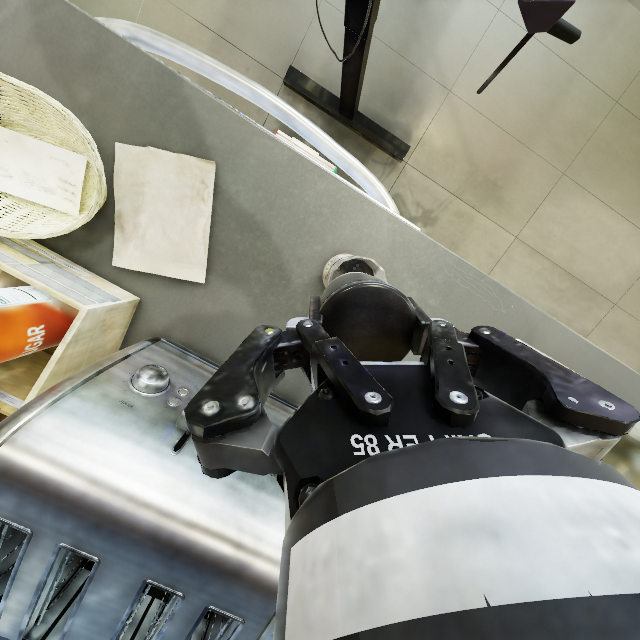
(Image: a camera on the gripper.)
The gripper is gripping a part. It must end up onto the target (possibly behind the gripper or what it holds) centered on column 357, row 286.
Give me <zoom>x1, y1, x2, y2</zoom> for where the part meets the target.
<zoom>250, 200, 420, 370</zoom>
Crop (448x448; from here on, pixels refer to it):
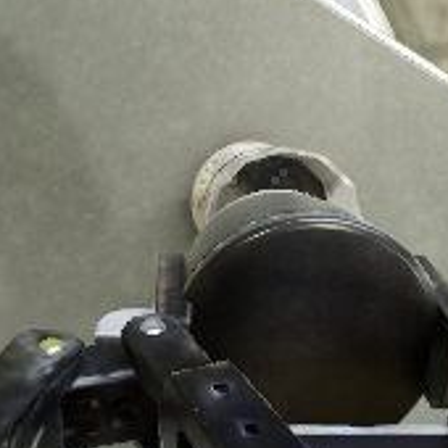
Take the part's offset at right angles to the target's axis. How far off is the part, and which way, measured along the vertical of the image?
12.0 mm toward the bottom
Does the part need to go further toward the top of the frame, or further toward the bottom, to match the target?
Further toward the top
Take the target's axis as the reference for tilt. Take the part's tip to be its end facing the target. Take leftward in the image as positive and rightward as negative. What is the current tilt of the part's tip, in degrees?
2°
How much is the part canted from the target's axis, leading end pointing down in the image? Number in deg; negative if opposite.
-9
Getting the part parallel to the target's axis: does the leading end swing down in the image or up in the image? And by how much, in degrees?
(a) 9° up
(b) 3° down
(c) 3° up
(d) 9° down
d
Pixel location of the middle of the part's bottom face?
(272, 276)
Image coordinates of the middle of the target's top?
(284, 227)
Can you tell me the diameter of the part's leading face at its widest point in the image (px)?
176 px
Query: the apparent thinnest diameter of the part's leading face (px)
163 px
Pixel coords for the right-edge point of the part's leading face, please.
(359, 275)
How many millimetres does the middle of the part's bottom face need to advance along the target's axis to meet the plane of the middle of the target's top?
Hard to tell when looking along the axis: about 5 to 27 mm. A look from the side would help.
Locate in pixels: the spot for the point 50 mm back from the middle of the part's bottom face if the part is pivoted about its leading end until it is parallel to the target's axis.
(297, 315)
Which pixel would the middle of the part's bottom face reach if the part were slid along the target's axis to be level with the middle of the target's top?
(265, 264)
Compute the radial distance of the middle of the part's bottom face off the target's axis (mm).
13.2 mm
